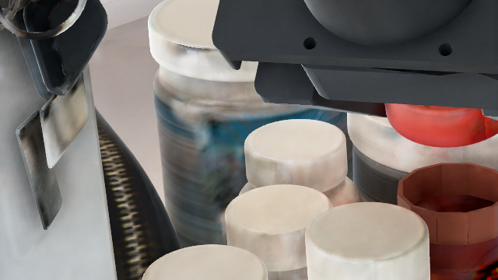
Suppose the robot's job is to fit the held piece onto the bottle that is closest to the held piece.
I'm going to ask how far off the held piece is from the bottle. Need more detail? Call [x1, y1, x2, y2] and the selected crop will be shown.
[278, 0, 498, 220]
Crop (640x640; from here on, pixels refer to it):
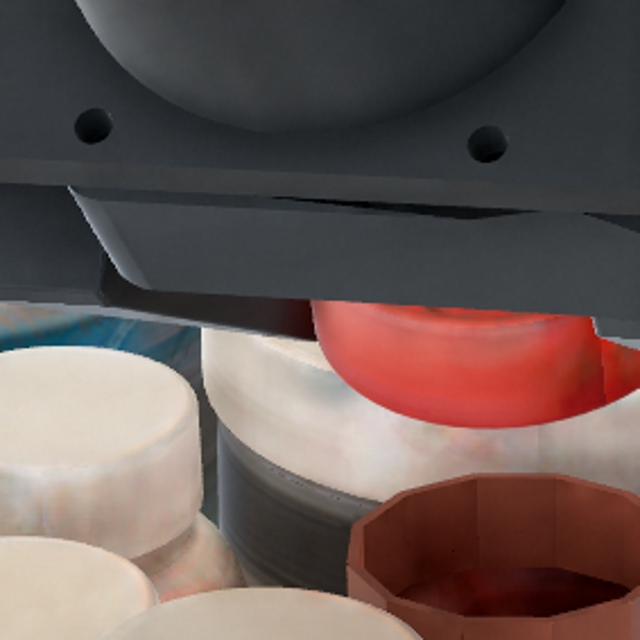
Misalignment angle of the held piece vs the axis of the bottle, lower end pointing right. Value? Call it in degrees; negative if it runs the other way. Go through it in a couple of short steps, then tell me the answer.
Lower end at (509, 309)
10 mm back along its center line: (501, 243)
If it were straight, that would be at (507, 233)
The difference has a component of 6.1 px left
At about 8.47 px/mm, that's 6.1 / 8.47 = 0.7 mm
Its tail end leans asin(0.7 / 10) = 4° that way, so its lower end points right
=> 4
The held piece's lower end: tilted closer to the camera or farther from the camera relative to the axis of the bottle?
Farther
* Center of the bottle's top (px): (511, 545)
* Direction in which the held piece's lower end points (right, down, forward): [0.17, 0.77, 0.61]
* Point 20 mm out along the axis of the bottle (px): (509, 399)
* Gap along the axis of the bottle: 32.2 mm
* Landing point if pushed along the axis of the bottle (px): (513, 547)
